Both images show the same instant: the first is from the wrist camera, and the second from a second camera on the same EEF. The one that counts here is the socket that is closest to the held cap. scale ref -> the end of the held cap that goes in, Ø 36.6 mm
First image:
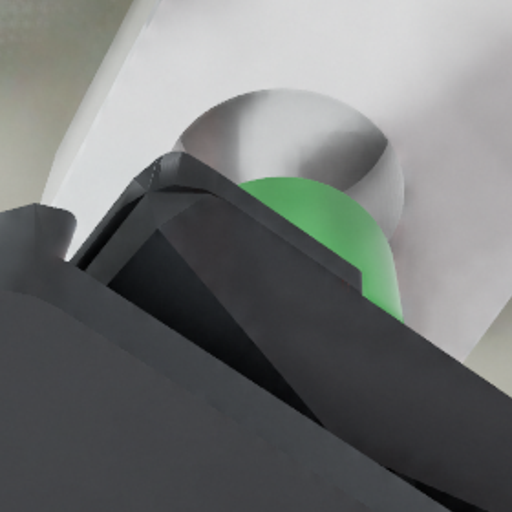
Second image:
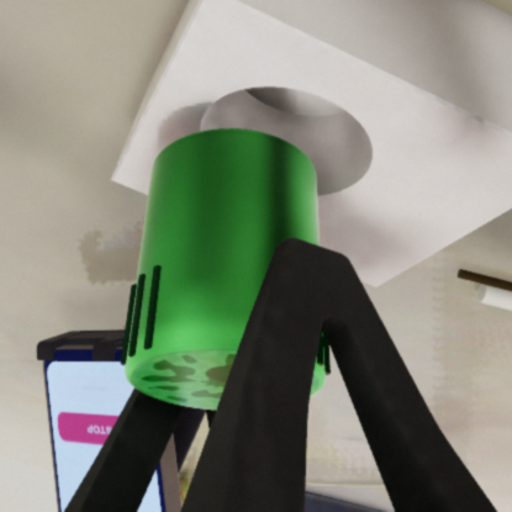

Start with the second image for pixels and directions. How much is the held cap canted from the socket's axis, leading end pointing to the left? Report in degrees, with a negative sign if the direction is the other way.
10
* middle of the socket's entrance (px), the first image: (283, 195)
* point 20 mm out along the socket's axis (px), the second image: (268, 220)
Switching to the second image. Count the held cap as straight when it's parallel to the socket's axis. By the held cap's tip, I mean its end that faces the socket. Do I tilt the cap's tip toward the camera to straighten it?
Yes.
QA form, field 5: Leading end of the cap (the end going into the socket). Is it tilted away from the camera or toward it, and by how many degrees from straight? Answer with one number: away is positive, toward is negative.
2°
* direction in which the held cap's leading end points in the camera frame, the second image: [0.03, -0.80, 0.60]
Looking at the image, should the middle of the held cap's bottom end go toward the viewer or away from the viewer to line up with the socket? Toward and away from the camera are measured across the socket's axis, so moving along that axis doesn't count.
toward
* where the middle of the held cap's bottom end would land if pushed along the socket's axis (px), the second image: (243, 141)
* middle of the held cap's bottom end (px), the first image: (281, 281)
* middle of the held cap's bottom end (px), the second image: (233, 179)
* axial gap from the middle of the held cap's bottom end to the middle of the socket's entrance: 10.7 mm
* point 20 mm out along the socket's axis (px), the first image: (281, 267)
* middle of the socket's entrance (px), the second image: (284, 147)
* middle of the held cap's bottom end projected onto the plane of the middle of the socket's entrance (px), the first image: (282, 243)
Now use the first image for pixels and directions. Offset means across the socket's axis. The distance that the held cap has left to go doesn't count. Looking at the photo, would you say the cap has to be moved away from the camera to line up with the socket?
No
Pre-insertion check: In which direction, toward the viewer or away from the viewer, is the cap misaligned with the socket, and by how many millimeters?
Away from the viewer, 9.6 mm
